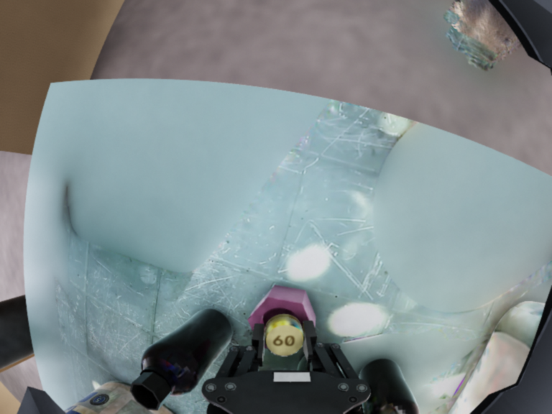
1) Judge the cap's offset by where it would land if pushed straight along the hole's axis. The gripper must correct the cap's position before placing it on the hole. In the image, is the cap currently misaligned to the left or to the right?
To the right
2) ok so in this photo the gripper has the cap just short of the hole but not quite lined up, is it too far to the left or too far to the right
too far to the right
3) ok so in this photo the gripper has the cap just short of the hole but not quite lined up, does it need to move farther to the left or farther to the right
farther to the left
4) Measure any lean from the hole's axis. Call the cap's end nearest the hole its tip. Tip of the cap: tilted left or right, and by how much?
Left by 10°
